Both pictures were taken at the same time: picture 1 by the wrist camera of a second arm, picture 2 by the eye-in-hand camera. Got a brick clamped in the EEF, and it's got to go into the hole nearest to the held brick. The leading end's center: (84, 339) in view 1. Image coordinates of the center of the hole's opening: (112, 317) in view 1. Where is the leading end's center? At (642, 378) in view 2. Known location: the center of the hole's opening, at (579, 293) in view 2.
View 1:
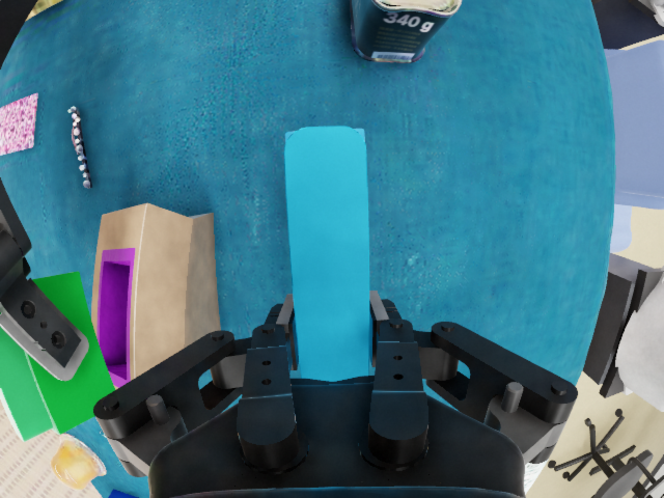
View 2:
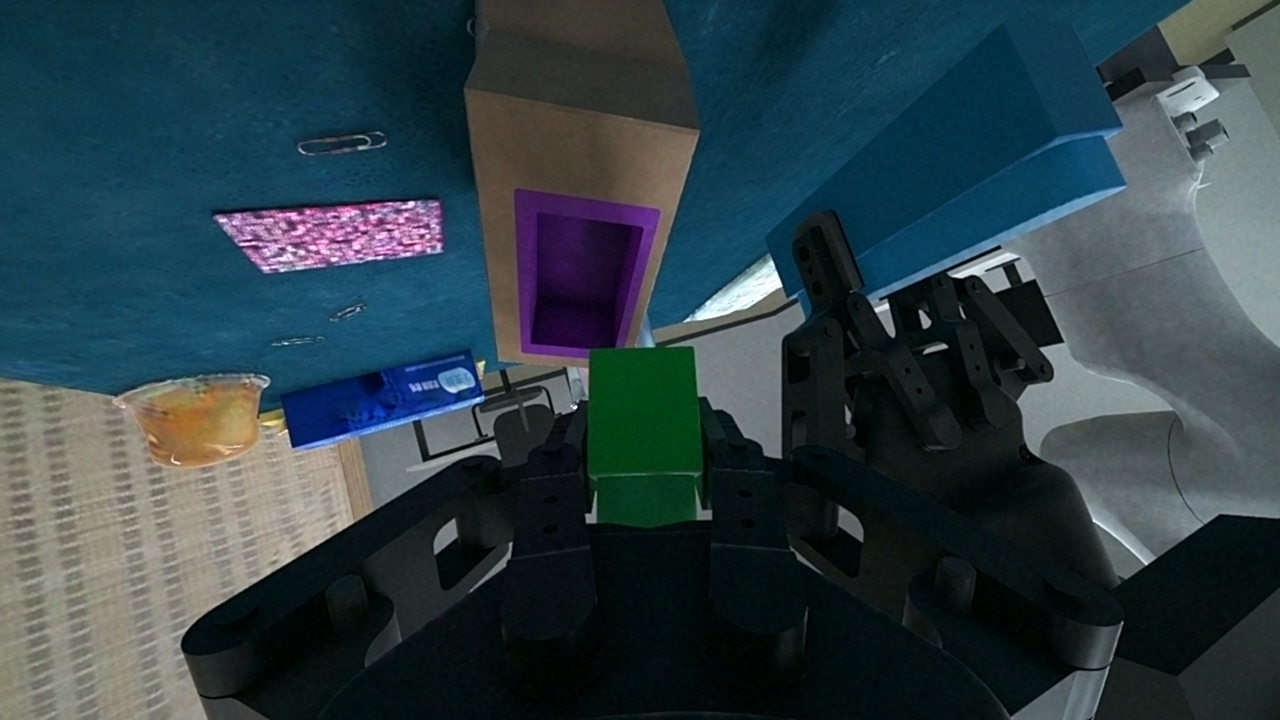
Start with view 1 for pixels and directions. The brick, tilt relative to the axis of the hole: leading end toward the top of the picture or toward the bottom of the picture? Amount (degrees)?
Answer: up, 16°

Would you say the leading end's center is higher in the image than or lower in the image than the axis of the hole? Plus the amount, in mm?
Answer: lower, 12.0 mm

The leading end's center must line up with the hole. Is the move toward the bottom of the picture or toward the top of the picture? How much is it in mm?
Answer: up, 12.0 mm

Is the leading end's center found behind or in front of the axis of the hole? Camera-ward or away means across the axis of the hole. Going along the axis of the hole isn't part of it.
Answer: in front

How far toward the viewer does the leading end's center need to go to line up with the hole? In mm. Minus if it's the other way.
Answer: -23.0

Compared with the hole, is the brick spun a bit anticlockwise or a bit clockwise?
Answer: anticlockwise

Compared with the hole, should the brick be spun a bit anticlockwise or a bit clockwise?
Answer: clockwise
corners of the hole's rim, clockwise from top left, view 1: (103, 261), (130, 260), (127, 380), (99, 366)
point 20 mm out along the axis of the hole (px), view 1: (82, 316)
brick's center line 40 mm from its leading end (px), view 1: (14, 364)
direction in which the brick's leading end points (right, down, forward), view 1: [0.32, -0.10, 0.94]
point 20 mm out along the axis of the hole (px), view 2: (575, 336)
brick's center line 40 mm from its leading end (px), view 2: (645, 495)
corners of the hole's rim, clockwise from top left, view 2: (527, 210), (644, 227), (614, 351), (530, 343)
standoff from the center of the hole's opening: 29.0 mm
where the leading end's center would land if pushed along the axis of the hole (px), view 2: (639, 316)
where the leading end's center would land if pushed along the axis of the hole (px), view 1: (132, 339)
